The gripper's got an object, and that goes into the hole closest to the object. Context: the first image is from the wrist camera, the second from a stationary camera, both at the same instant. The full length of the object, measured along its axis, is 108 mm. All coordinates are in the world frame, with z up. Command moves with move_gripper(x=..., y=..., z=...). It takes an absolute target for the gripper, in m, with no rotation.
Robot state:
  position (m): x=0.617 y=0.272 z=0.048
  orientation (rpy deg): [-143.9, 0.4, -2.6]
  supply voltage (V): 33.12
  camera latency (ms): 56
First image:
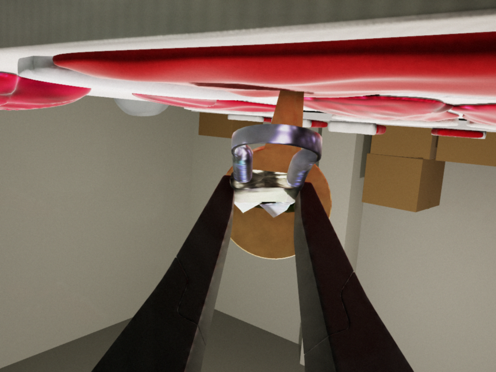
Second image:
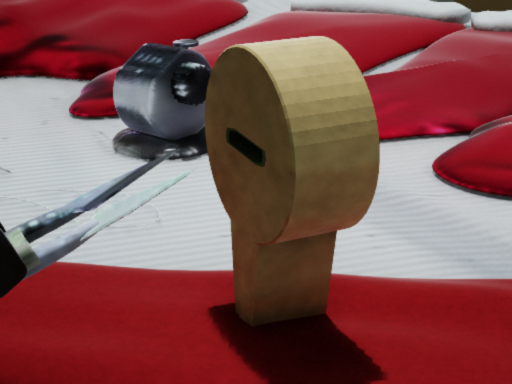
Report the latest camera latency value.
56 ms

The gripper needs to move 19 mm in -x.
move_gripper(x=0.598, y=0.272, z=0.048)
